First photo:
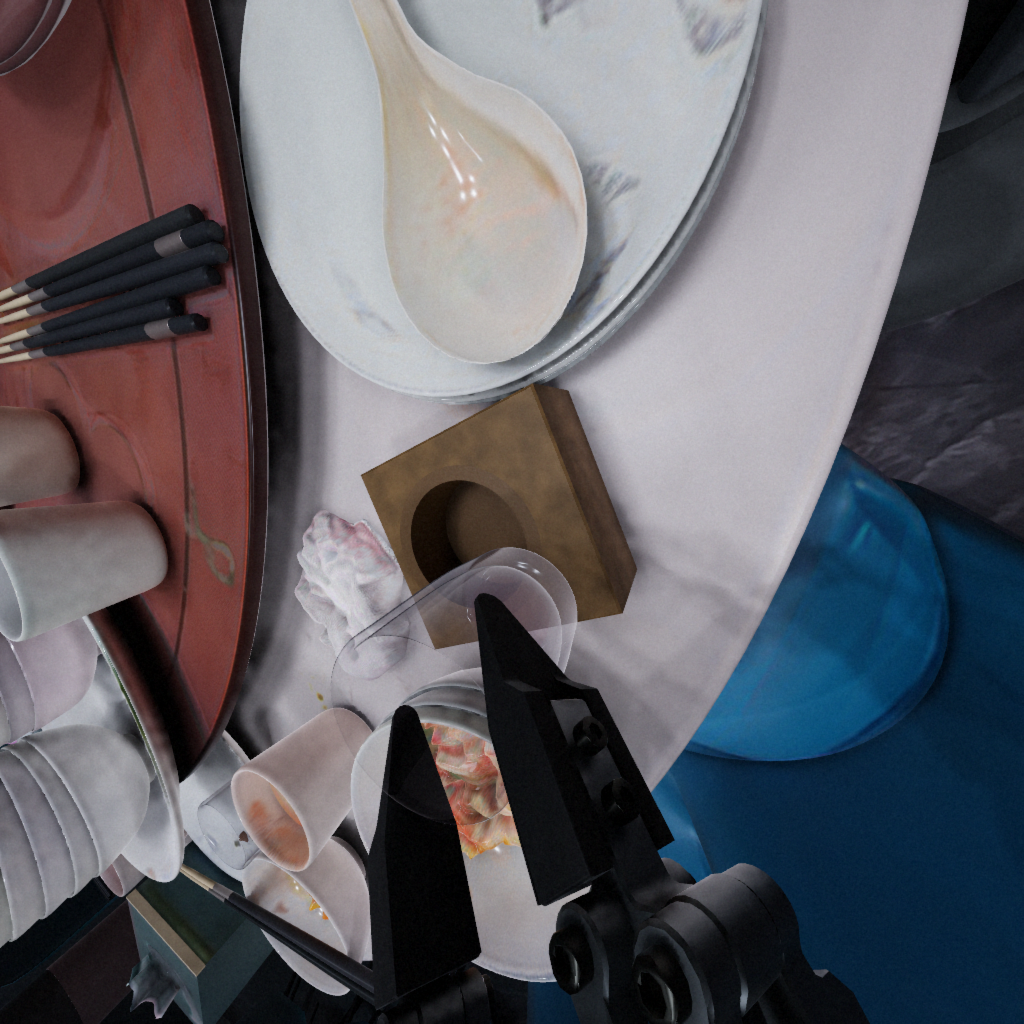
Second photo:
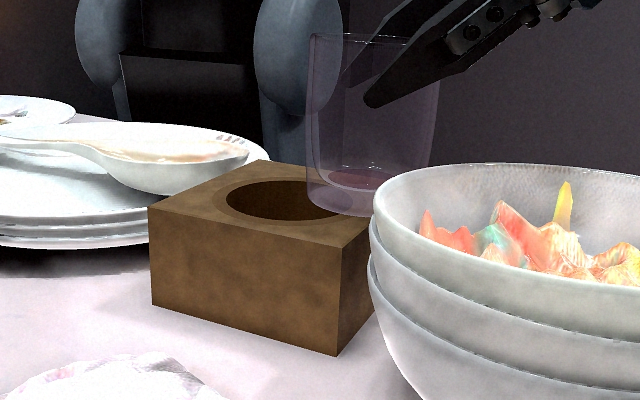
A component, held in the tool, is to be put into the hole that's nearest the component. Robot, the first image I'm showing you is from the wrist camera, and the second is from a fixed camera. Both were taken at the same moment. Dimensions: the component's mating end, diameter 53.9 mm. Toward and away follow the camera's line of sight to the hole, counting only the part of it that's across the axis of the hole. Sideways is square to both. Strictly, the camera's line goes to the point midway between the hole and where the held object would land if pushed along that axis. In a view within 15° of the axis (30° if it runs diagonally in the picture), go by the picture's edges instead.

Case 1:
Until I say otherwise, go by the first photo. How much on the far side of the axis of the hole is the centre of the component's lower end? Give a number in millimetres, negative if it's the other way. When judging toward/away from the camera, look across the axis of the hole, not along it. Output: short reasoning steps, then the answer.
The first photo: leading end at (518, 604), hole at (465, 546)
The second photo: leading end at (362, 199), hole at (289, 198)
Let g be the gap along the axis, d the offset away from the first photo's camera, and s the offset downward in the first photo
s ≈ 31.8 mm
In the first photo it looks -6.5 mm out along the axis: 0.59 g + 0.8 d - 0.13 s = -6.5
In the second photo it looks 0.4 mm out along the axis: 0.95 g - 0.31 d - 0.04 s = 0.4
Solving: g = 0.6 mm, d = -3.4 mm
=> -3.4
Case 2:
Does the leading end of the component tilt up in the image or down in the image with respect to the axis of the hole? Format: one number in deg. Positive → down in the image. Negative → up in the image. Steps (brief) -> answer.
Leading end at (518, 604)
50 mm back along its center line: (454, 682)
If it were straight, that would be at (450, 679)
The difference has a component of 4.4 px down in the image
At about 3.55 px/mm, that's 4.4 / 3.55 = 1.2 mm
Its tail end leans asin(1.2 / 50) = 1° that way, so its leading end points up in the image
=> -1
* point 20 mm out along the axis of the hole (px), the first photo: (437, 562)
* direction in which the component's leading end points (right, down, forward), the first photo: [0.38, -0.23, 0.89]
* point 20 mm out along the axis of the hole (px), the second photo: (290, 154)
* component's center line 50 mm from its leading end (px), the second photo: (372, 85)
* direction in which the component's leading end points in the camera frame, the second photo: [-0.06, 0.95, 0.31]
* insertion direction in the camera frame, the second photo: [-0.04, 0.95, 0.32]
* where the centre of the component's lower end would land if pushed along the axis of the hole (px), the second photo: (362, 201)
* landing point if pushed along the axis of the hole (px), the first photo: (518, 603)
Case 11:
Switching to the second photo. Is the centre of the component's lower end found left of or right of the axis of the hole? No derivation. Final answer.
right
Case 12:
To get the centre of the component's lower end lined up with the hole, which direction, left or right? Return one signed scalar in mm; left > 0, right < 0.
+31.9
